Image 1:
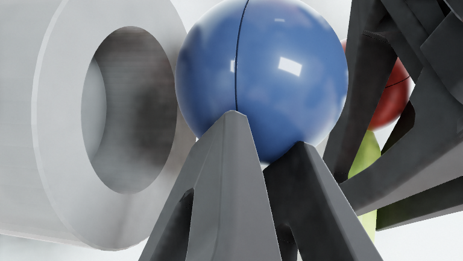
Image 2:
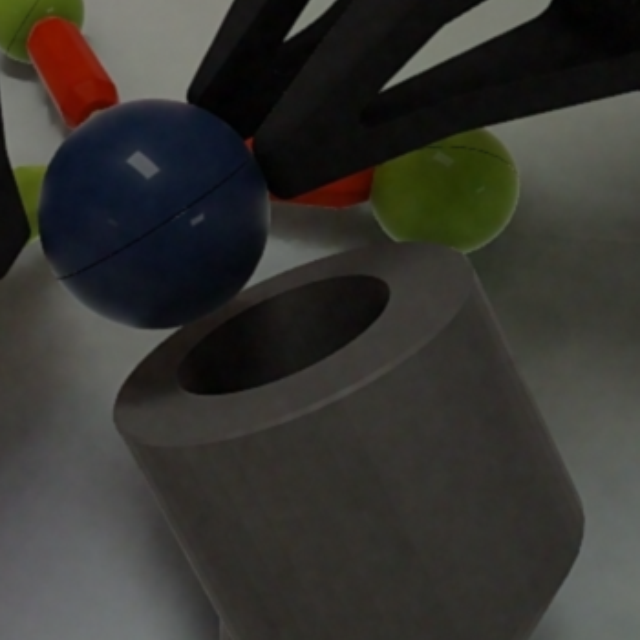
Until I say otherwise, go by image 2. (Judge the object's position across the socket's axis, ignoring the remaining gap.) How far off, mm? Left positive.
7.3 mm
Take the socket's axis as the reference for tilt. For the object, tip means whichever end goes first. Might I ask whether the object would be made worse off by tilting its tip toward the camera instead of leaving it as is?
Yes
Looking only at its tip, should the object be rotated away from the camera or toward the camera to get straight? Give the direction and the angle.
Away from the camera, 3°
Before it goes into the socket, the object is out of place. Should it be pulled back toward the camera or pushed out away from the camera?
Pushed out
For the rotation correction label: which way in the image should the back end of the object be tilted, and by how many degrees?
Right, 6°
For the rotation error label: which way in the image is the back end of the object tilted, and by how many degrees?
Left, 6°
